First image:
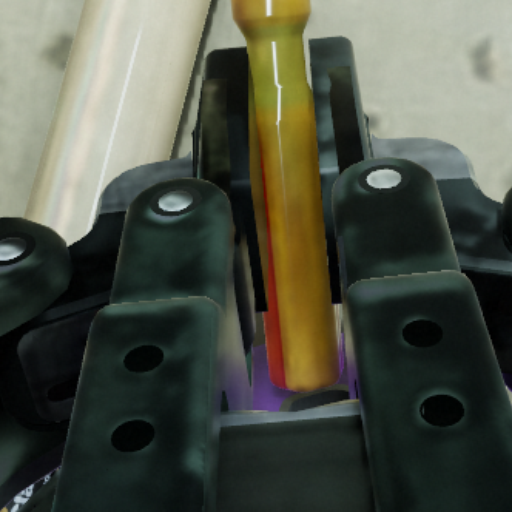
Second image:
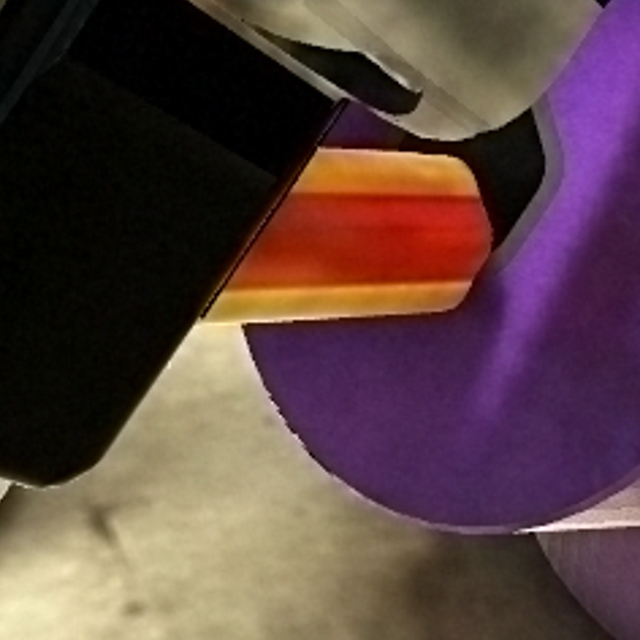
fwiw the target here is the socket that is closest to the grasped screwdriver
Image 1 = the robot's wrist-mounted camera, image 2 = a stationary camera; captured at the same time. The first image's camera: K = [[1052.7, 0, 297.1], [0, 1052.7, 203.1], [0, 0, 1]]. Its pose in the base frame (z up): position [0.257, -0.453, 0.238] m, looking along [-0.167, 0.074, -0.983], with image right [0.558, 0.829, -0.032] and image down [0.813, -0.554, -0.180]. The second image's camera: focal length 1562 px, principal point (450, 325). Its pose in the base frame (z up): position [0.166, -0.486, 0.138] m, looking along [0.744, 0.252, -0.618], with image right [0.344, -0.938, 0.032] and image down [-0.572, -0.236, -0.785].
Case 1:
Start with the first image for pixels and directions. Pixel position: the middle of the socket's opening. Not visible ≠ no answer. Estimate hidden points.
(331, 413)
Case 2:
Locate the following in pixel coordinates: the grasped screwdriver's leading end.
(307, 380)
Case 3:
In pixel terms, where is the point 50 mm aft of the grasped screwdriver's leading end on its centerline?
(275, 56)
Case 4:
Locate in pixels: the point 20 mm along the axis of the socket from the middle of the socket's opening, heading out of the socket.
(321, 294)
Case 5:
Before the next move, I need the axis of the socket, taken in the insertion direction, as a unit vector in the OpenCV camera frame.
[0.08, 0.94, 0.34]
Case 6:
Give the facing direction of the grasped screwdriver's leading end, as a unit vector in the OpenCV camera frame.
[0.09, 0.97, 0.22]
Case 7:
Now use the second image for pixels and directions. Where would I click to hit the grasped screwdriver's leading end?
(439, 231)
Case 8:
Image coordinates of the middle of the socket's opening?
(467, 163)
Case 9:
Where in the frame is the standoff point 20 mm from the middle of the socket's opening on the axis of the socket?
(271, 118)
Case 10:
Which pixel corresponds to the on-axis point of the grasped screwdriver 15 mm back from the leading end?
(281, 232)
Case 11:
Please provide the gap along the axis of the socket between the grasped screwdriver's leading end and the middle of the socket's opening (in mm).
4 mm
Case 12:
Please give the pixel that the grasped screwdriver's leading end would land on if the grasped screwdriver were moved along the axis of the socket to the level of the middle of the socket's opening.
(470, 236)
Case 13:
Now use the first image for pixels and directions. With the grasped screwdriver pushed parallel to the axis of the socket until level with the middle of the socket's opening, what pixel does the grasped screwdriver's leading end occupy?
(309, 400)
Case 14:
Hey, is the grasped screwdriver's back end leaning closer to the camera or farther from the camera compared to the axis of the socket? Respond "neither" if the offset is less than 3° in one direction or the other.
Farther
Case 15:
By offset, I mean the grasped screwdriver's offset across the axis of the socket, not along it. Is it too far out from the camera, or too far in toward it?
Too far out from the camera, 5 mm.
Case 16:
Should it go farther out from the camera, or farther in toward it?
Farther in toward the camera, 5 mm.
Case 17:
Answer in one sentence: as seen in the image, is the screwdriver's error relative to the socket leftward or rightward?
Its error is leftward.
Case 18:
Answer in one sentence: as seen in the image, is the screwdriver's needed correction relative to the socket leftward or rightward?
Its needed correction is rightward.
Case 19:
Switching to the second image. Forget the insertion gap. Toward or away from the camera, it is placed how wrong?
Too much toward the camera
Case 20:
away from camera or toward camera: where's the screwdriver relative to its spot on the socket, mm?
toward camera, 2 mm
